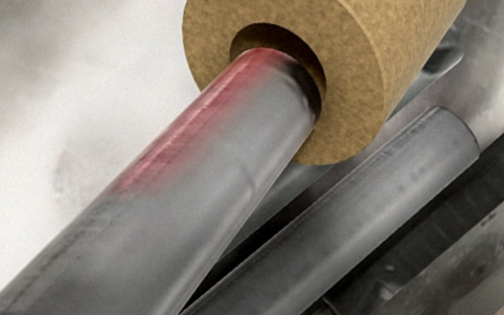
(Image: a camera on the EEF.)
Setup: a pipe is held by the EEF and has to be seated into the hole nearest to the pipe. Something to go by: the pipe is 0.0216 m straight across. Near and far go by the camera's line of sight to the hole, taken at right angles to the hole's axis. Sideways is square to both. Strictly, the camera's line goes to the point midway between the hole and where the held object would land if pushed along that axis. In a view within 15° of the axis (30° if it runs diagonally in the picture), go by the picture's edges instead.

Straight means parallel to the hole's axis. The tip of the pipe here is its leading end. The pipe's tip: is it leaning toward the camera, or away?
away

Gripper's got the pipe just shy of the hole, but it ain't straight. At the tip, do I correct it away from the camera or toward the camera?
Toward

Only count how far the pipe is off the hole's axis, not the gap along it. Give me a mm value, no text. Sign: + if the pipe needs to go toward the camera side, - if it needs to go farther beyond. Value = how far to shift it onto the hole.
3

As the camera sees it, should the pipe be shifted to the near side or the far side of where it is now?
the near side

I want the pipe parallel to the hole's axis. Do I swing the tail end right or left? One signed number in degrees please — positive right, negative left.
-1.2

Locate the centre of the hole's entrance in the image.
[276, 73]

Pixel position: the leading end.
[274, 94]

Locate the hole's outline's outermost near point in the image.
[305, 42]

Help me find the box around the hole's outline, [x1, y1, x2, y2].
[229, 22, 326, 120]

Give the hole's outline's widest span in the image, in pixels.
112

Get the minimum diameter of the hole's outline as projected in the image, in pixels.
79

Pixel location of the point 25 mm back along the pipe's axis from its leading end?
[213, 165]

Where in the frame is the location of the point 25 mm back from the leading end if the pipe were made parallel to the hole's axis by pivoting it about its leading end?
[207, 167]
